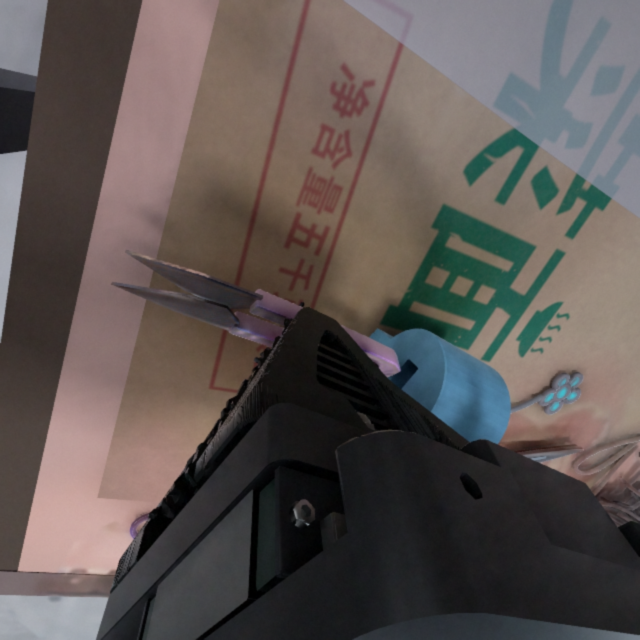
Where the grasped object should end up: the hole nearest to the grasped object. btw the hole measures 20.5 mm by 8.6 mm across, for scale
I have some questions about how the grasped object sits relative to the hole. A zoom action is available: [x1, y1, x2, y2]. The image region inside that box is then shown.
[230, 250, 480, 500]
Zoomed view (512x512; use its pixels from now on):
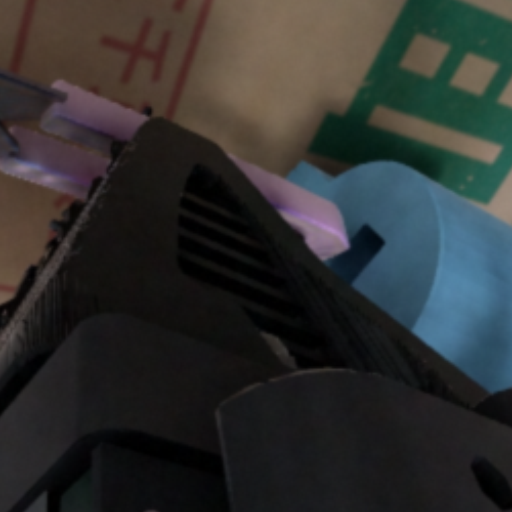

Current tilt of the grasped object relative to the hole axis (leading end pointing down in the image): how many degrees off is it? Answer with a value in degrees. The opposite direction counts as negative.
-4

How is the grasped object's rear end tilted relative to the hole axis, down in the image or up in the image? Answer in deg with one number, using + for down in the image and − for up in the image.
4

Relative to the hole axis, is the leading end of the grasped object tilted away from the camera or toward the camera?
away

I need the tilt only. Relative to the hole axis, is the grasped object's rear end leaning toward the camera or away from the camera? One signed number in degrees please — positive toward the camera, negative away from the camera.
5

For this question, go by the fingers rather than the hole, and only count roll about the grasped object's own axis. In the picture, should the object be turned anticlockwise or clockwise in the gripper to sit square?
anticlockwise

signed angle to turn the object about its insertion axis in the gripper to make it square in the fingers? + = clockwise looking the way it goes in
-20°

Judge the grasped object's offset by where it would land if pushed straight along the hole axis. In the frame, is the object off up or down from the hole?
up

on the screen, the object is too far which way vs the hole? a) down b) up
b

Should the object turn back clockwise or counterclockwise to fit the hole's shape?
counterclockwise

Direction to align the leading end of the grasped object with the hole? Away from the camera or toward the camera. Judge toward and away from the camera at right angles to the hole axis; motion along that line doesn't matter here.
toward

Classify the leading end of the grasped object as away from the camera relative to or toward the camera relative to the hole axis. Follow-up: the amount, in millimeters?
away, 3.6 mm
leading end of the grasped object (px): x=329, y=241
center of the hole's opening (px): x=346, y=267
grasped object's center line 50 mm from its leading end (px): x=127, y=165
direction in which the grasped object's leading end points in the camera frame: [0.81, 0.33, 0.49]
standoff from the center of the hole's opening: 3.7 mm
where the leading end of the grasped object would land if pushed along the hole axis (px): x=342, y=248
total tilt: 6°
